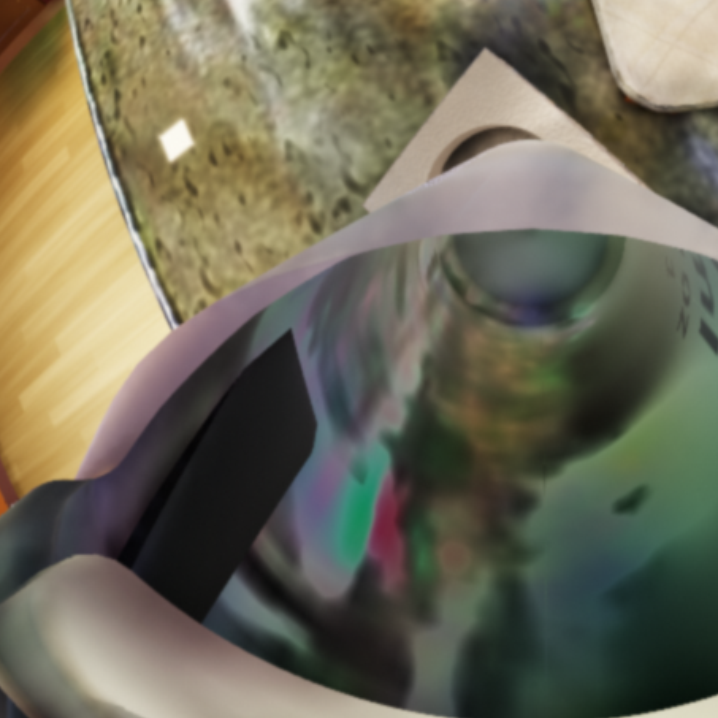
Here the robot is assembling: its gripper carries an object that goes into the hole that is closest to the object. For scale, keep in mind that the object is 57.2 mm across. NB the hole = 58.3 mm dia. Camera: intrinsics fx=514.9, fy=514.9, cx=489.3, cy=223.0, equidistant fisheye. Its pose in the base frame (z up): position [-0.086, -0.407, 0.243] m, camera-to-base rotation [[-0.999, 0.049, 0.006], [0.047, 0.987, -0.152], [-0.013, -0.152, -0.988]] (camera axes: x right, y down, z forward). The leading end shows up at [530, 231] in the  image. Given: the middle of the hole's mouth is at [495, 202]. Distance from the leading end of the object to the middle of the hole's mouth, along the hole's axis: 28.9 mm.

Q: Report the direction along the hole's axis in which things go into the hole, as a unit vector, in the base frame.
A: [-0.30, -0.23, -0.93]
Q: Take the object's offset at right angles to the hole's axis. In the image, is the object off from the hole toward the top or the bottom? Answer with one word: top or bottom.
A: bottom
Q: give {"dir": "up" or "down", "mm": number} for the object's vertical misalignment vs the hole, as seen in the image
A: {"dir": "down", "mm": 7}
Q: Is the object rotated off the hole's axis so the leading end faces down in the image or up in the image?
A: Up
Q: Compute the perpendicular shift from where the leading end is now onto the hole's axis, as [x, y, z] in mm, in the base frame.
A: [18.8, -9.3, -3.8]
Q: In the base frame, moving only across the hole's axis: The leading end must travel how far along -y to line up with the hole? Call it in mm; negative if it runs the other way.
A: +9
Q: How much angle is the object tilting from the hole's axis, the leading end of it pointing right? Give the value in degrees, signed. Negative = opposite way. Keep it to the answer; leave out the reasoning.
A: -13
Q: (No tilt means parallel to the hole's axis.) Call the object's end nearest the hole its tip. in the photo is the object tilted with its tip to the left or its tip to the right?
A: left
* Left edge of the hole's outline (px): [424, 200]
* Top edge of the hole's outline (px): [495, 124]
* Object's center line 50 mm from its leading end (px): [530, 278]
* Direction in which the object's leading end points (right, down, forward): [0.08, -0.18, 0.98]
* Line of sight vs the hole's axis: 17°
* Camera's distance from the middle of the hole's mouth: 19.3 cm
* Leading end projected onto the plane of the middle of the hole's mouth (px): [548, 222]
